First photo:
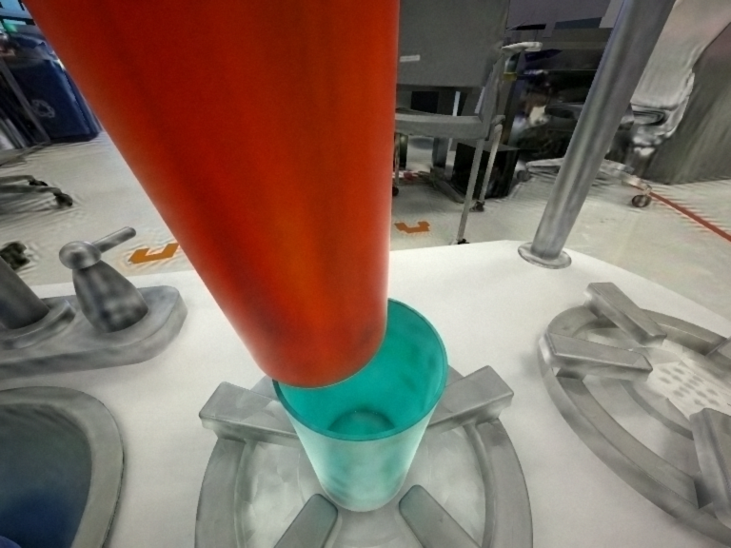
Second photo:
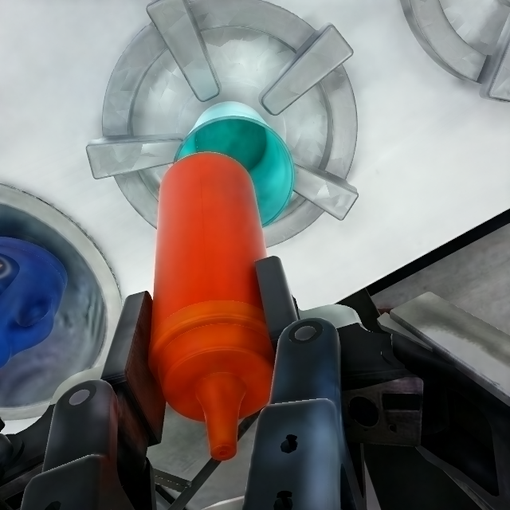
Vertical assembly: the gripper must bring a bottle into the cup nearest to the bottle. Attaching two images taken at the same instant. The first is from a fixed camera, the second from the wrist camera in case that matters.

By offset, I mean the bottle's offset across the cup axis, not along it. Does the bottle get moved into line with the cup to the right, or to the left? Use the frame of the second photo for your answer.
right

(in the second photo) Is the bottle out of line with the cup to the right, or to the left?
left

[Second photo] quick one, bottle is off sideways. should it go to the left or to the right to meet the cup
to the right

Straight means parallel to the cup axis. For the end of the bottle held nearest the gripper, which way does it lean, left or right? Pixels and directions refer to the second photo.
right

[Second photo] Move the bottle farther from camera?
No

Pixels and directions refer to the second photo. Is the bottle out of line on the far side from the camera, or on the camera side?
On the far side from the camera, 3.0 mm.

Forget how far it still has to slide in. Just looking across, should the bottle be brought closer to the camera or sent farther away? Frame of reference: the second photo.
closer

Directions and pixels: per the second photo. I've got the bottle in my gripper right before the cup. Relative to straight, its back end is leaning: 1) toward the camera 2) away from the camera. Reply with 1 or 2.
2

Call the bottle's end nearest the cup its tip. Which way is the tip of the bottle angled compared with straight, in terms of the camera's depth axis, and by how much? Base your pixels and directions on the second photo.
Toward the camera, 12°

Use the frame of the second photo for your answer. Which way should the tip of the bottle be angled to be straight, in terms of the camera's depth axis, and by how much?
Away from the camera, 12°
